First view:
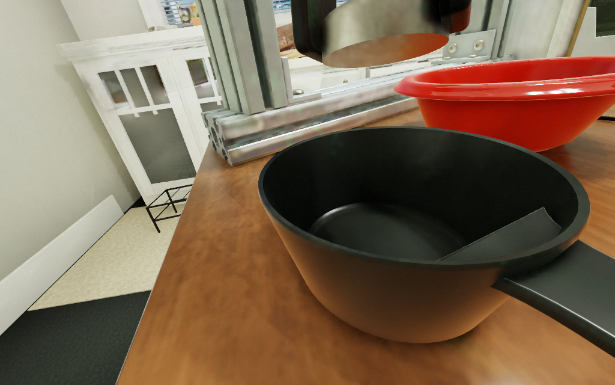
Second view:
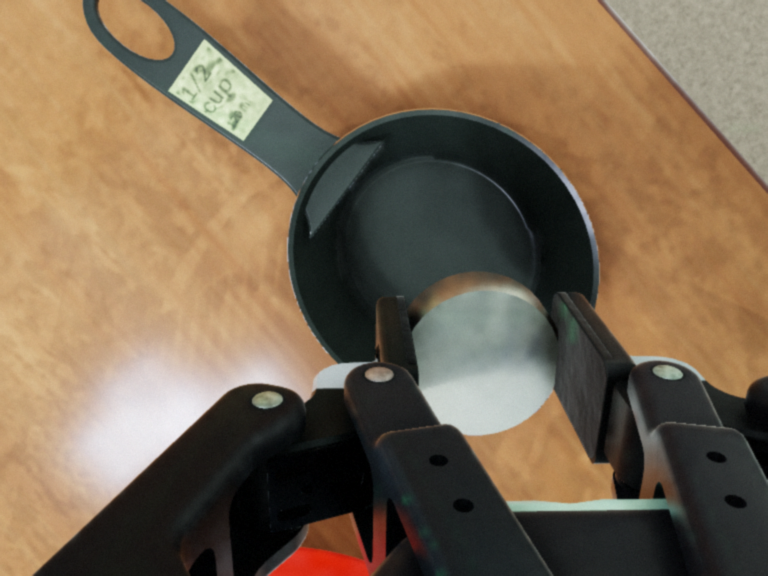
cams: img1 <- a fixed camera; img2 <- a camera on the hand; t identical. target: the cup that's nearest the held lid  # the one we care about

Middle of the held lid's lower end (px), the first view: x=381, y=54
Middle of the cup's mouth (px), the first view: x=385, y=162
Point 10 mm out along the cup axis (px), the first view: x=387, y=131
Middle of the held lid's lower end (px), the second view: x=473, y=346
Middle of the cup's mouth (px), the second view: x=442, y=264
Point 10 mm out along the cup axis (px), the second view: x=444, y=268
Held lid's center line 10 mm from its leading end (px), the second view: x=480, y=364
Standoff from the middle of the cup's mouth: 30.2 mm
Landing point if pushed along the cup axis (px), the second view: x=464, y=323
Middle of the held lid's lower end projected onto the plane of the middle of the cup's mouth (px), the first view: x=379, y=144
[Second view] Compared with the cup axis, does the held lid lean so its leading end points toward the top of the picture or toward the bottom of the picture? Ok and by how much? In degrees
Up, 11°
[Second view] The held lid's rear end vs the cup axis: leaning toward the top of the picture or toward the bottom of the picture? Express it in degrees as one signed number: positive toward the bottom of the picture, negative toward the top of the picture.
11
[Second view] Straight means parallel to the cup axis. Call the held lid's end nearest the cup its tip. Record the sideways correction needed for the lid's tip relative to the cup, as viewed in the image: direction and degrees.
Right, 5°
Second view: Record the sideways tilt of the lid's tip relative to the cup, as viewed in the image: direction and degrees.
Left, 5°
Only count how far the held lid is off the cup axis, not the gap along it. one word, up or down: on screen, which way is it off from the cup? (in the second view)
down
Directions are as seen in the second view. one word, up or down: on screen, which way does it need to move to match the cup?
up
